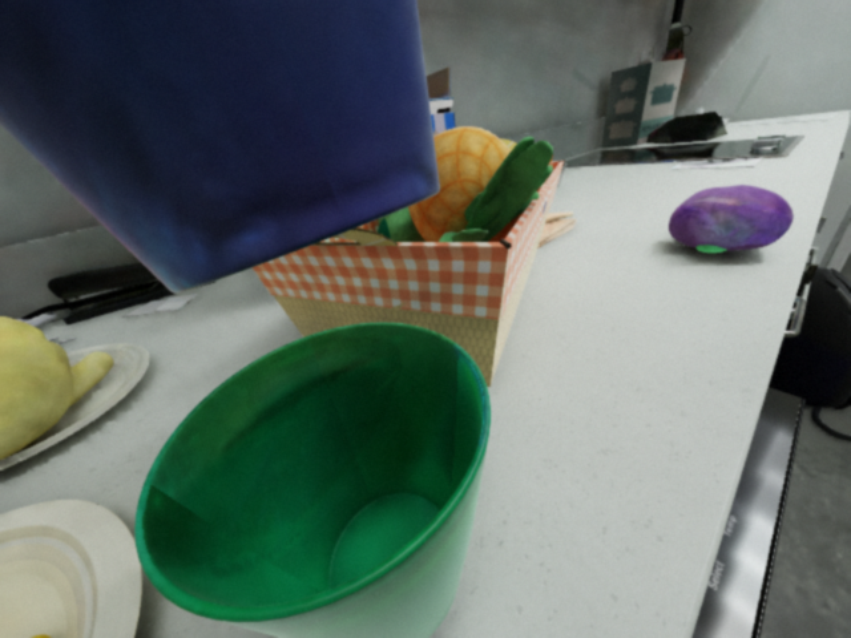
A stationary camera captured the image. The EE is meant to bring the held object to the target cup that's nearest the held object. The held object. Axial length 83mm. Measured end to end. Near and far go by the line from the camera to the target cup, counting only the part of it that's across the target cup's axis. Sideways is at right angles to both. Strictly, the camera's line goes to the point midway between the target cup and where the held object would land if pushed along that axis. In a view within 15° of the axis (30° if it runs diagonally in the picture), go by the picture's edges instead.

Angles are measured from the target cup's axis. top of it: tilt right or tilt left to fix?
right
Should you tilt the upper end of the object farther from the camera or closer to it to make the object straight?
closer
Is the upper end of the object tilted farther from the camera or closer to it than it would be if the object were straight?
farther
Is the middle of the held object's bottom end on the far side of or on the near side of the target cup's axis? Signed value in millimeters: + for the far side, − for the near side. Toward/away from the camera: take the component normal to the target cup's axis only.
1.9
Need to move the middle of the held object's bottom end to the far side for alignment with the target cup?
no
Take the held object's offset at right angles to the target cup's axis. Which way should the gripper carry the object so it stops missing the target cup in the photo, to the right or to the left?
It should carry it to the left.
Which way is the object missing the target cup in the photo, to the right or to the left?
It's missing it to the right.
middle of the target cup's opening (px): [328, 406]
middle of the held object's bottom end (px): [318, 238]
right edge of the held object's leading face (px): [429, 195]
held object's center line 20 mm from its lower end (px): [266, 127]
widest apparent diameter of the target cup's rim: 374 px
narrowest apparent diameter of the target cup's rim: 235 px
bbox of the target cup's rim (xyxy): [142, 324, 481, 605]
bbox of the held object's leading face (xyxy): [173, 191, 441, 295]
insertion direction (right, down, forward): [0.14, 0.85, 0.50]
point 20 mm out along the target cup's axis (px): [300, 340]
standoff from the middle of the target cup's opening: 39.3 mm
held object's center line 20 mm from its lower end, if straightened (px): [280, 119]
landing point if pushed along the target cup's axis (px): [366, 385]
